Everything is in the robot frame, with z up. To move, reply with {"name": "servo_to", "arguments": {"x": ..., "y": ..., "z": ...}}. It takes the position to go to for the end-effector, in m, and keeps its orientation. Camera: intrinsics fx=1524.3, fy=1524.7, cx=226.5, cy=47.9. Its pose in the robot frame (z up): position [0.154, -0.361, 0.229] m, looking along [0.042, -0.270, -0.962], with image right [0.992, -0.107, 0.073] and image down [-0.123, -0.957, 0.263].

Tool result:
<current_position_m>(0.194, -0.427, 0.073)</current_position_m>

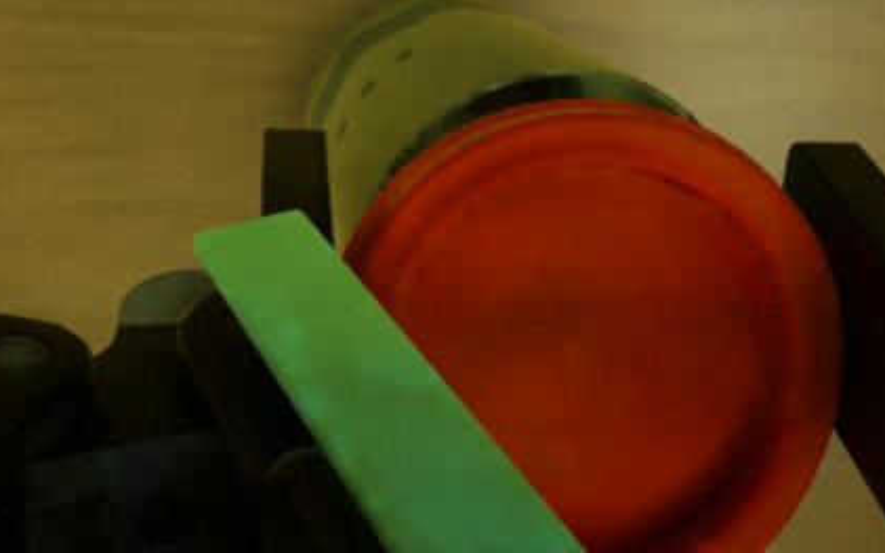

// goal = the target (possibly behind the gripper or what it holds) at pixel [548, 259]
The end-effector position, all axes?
(0.194, -0.427, 0.073)
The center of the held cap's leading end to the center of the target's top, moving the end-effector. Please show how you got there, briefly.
Now at (0.194, -0.427, 0.073)
Move by (0.003, 0.001, -0.021)
x: 0.194 + 0.003 = 0.197
y: -0.427 + 0.001 = -0.426
z: 0.073 - 0.021 = 0.052
Answer: {"name": "servo_to", "arguments": {"x": 0.197, "y": -0.426, "z": 0.052}}
